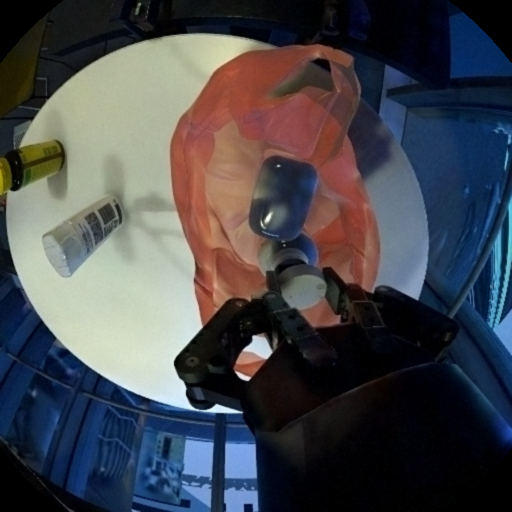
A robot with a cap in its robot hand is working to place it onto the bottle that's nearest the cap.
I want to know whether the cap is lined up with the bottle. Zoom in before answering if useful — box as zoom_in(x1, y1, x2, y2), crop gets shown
zoom_in(250, 230, 350, 330)
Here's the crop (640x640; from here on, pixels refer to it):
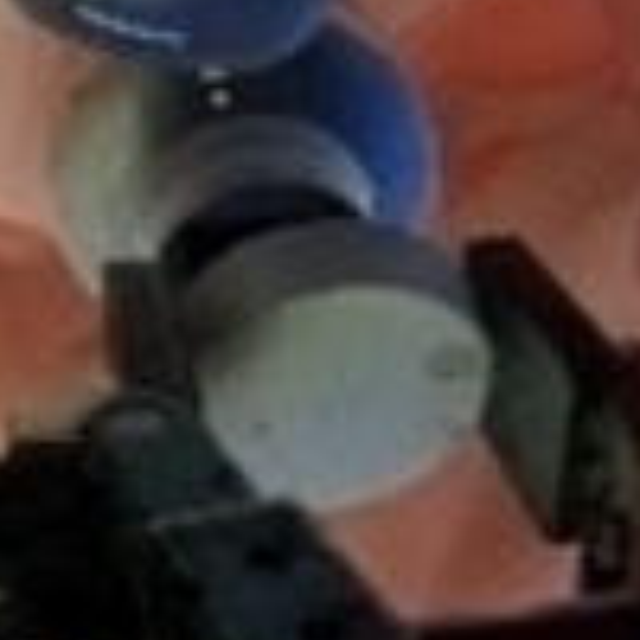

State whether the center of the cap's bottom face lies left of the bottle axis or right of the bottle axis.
right

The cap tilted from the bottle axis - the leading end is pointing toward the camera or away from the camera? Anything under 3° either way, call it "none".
toward

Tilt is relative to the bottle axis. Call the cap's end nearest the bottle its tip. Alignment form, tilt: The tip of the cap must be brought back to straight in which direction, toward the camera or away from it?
The tip must be brought back 6° away from the camera.

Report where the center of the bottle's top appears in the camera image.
(268, 284)

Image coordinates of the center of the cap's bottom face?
(315, 342)

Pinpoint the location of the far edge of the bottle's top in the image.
(292, 372)

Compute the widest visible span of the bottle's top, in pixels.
240 px

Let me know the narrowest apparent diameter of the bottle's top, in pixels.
188 px

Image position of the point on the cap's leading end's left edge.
(159, 382)

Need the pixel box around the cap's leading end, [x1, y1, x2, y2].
[155, 218, 471, 448]

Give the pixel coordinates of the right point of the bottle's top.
(386, 253)

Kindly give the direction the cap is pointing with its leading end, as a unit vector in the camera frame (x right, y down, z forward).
[-0.04, -0.61, 0.79]

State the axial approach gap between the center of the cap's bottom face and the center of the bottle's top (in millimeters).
12.9 mm

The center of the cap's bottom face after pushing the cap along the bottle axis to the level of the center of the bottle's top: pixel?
(299, 279)

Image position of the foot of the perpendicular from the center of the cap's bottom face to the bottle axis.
(284, 347)
